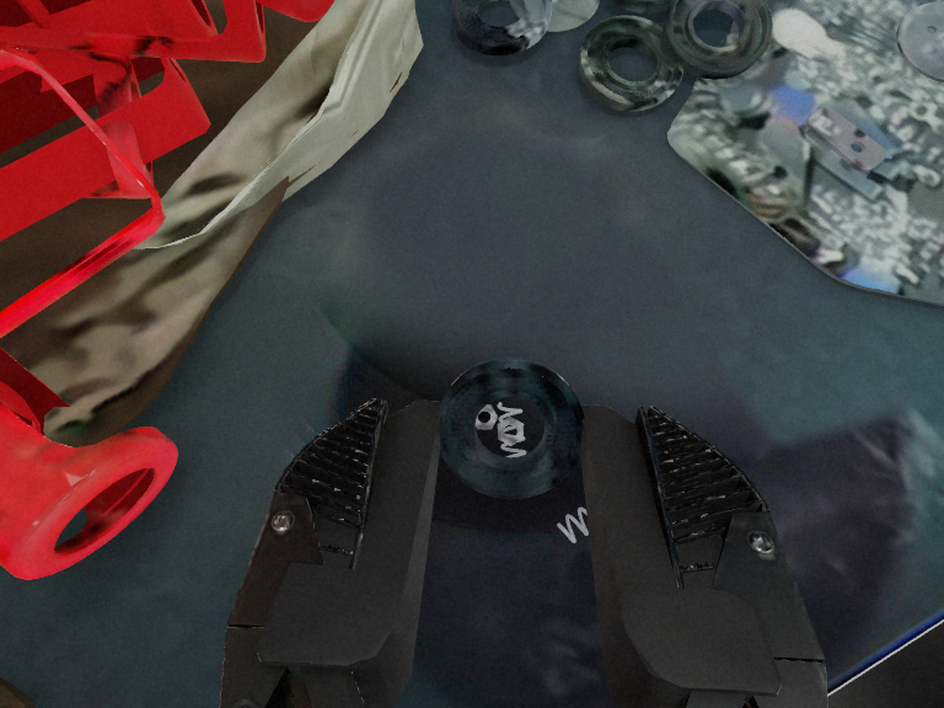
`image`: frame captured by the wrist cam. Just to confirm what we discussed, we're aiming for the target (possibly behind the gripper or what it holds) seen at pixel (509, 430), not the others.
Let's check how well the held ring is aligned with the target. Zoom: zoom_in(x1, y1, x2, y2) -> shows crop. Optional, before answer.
zoom_in(390, 350, 630, 590)
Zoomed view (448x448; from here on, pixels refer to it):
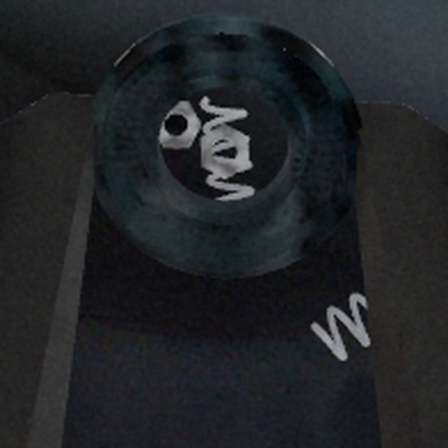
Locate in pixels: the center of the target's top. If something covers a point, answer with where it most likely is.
(223, 150)
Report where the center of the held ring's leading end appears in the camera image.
(223, 140)
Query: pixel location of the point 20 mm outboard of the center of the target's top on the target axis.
(227, 138)
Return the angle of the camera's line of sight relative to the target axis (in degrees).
6
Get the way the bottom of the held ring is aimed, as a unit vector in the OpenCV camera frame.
[0.09, -0.23, 0.97]
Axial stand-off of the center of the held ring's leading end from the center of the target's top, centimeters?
Hard to tell when looking along the axis: probably 0.50 to 2.50 cm. A side view would help.
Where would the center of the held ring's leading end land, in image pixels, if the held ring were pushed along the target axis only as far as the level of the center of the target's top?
(221, 149)
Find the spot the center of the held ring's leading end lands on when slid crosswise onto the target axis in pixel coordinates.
(226, 141)
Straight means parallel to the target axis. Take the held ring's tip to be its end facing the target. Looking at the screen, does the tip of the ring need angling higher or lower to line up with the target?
Lower
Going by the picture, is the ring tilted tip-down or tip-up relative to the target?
tip-up
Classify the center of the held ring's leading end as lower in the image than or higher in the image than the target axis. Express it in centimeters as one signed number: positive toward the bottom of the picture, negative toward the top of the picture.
-0.03
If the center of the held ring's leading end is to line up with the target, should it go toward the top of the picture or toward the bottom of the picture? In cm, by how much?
0.03 cm down
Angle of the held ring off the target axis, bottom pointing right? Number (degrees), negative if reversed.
+3
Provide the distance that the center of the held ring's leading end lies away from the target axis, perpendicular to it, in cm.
0.05
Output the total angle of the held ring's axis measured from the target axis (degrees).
28
